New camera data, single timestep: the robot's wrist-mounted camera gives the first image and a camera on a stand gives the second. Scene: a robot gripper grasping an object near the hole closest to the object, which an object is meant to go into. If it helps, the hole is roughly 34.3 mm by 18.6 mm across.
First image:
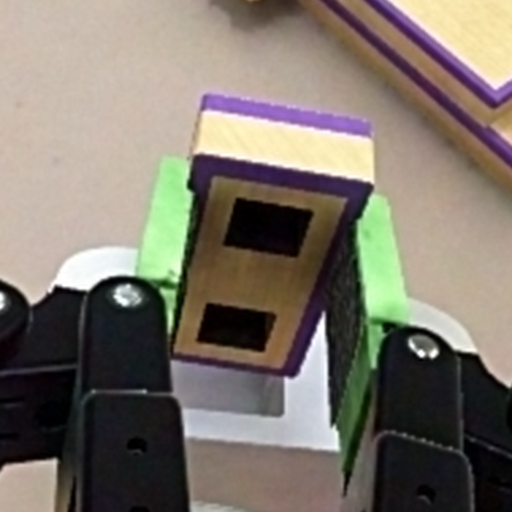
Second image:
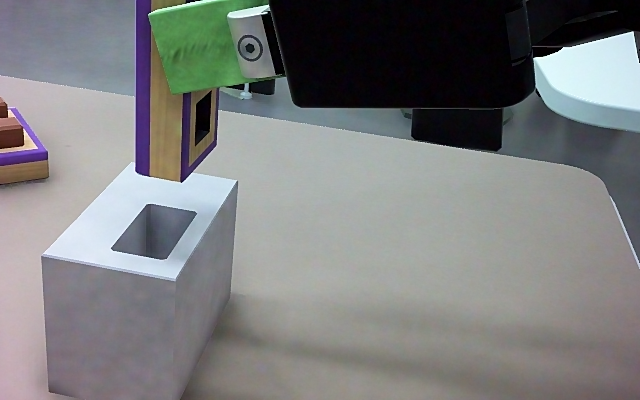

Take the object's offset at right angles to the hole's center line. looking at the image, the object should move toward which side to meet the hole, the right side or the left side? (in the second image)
the left side
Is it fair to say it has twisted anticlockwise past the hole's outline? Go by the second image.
No
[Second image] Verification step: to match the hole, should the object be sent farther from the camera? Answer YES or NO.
YES
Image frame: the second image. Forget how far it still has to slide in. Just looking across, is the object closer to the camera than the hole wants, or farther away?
closer
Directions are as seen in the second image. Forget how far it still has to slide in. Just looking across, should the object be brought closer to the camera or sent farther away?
farther away
